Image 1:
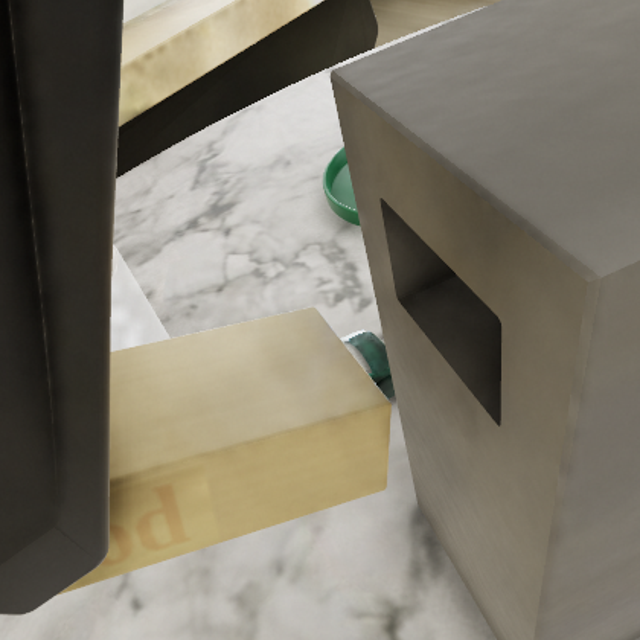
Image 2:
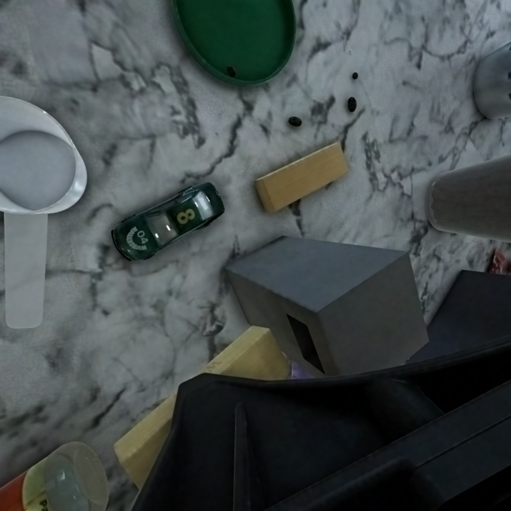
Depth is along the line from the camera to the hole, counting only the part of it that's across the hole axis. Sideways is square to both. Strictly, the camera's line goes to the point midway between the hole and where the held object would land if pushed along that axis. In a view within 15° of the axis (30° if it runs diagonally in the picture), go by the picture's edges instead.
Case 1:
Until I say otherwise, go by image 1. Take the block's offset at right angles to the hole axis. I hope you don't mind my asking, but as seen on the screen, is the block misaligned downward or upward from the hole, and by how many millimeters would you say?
Downward, 5.4 mm

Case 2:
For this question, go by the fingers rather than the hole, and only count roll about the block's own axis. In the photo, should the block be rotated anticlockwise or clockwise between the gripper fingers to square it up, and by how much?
It should be rotated 8° clockwise between the fingers.

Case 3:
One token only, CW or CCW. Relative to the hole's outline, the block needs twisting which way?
CW

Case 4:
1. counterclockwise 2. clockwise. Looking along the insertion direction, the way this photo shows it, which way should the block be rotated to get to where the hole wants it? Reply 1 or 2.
2

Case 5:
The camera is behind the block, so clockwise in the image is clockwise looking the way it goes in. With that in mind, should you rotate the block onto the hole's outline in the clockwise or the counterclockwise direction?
Rotate it in the clockwise direction.

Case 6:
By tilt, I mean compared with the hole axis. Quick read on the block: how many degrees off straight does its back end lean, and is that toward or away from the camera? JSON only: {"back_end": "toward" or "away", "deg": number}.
{"back_end": "toward", "deg": 11}

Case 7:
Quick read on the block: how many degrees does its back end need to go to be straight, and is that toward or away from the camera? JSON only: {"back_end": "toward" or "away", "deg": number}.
{"back_end": "away", "deg": 11}

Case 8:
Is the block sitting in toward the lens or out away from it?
out

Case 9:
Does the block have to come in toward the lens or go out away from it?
in

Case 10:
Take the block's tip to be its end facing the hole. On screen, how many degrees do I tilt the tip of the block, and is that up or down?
9°, up

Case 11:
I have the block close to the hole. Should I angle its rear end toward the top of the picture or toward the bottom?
Bottom

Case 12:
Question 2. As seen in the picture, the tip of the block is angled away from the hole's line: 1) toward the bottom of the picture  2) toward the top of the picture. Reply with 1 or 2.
1
